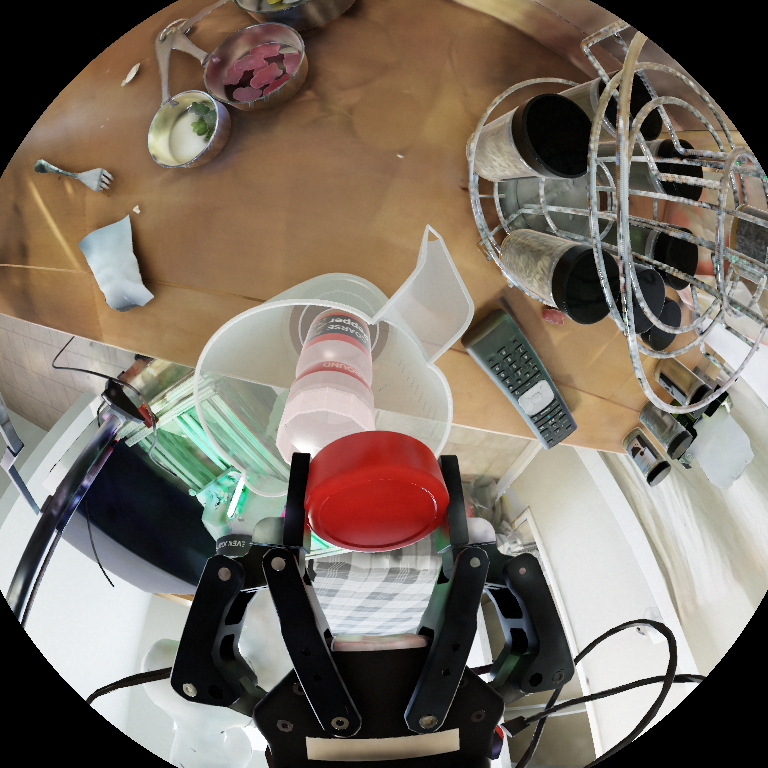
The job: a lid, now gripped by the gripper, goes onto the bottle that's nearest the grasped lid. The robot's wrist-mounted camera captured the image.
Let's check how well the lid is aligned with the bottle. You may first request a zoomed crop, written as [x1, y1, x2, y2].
[210, 310, 540, 640]
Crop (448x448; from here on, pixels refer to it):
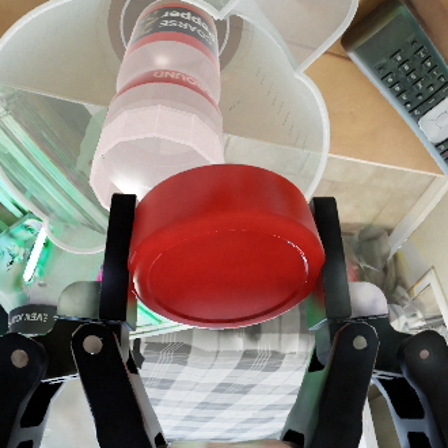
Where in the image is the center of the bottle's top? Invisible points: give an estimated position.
(156, 187)
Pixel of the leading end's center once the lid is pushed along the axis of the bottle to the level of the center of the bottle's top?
(219, 180)
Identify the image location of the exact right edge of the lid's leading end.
(308, 231)
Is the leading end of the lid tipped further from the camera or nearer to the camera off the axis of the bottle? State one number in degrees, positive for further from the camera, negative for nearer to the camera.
5.2
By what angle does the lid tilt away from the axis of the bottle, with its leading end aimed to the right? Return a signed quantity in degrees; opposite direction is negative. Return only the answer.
-1.7
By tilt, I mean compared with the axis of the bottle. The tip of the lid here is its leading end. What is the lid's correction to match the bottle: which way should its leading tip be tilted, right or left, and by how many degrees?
Right, 1.7 degrees
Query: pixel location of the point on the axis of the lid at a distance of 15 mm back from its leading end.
(225, 271)
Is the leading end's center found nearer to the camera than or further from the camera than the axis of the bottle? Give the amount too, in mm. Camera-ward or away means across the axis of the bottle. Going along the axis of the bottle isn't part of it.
Nearer, 5 mm
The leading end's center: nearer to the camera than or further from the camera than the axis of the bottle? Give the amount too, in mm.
Nearer, 5 mm
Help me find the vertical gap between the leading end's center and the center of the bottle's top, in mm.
23 mm
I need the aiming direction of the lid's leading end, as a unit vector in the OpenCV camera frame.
[-0.10, -0.48, 0.87]
